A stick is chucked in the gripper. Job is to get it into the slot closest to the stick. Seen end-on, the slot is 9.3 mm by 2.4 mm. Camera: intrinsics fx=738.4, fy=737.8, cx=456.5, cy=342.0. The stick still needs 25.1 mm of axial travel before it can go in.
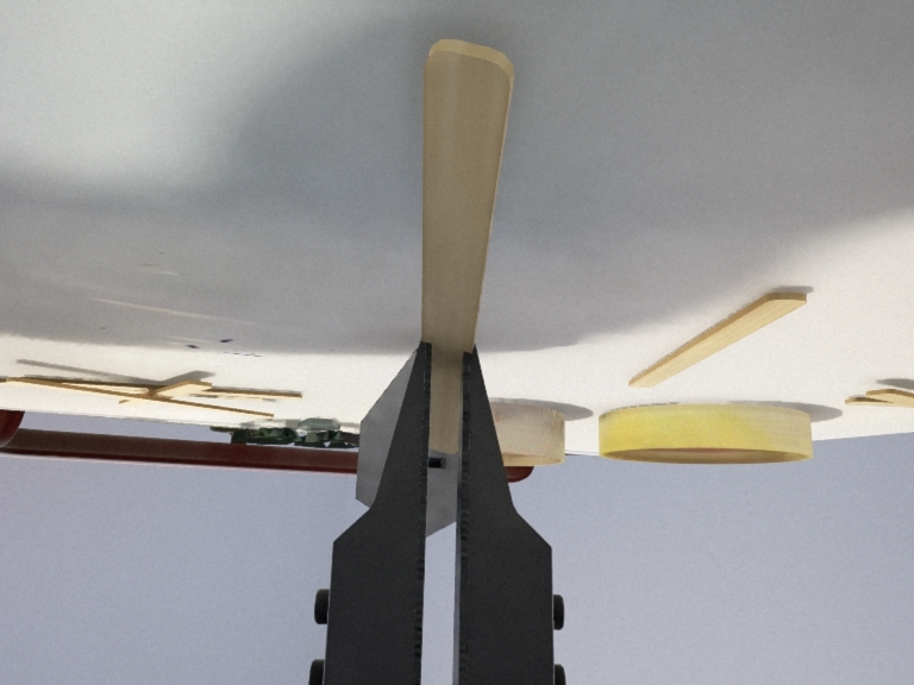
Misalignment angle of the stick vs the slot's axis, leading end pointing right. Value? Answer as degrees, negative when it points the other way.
0
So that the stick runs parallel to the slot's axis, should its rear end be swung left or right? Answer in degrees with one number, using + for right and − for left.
0
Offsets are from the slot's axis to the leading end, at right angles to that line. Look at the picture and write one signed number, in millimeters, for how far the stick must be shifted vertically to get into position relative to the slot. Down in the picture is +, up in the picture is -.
+2 mm
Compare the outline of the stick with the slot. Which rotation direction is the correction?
Counterclockwise
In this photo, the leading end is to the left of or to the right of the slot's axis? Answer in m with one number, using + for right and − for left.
0.004
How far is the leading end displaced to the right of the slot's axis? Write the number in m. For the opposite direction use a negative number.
0.004
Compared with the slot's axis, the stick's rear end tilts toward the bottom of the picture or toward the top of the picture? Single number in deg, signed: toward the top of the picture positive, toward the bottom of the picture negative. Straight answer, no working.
14
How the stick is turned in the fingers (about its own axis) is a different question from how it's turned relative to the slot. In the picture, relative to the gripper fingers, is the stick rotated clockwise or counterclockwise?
It's rotated clockwise.
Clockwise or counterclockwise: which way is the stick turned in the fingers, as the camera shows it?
clockwise
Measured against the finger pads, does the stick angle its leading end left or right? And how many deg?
0°
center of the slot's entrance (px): [423, 462]
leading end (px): [439, 447]
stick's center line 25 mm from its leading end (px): [442, 406]
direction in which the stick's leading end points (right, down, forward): [-0.05, 0.46, 0.89]
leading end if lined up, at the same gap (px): [423, 455]
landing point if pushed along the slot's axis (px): [437, 455]
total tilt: 14°
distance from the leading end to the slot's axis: 0.004 m
